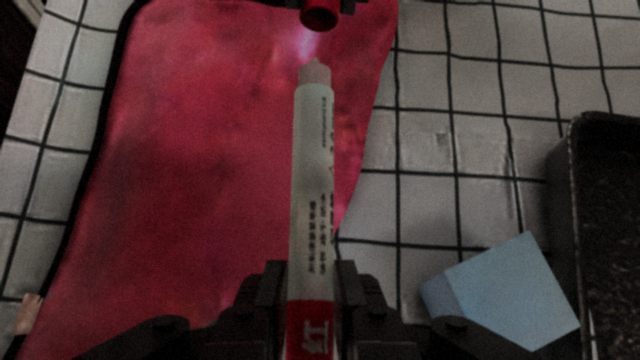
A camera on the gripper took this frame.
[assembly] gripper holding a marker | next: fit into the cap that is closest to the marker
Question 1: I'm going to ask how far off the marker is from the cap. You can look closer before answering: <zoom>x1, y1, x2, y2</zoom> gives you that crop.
<zoom>190, 0, 380, 190</zoom>
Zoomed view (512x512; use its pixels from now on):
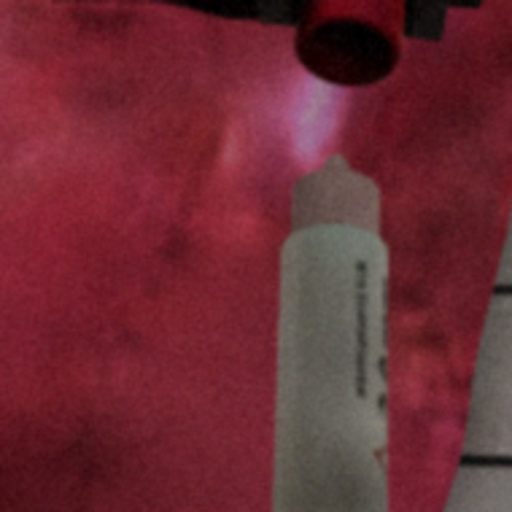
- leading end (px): (336,156)
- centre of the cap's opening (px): (347,53)
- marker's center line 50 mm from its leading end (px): (330,481)
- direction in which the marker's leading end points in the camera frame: [0.01, -0.95, 0.32]
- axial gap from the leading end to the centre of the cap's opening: 19.0 mm
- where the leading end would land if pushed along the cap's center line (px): (348,51)

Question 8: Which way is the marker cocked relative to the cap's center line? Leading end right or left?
left

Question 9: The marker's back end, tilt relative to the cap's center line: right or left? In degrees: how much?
right, 5°

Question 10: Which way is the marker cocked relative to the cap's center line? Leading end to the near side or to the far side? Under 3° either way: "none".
none
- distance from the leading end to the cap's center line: 0.6 mm
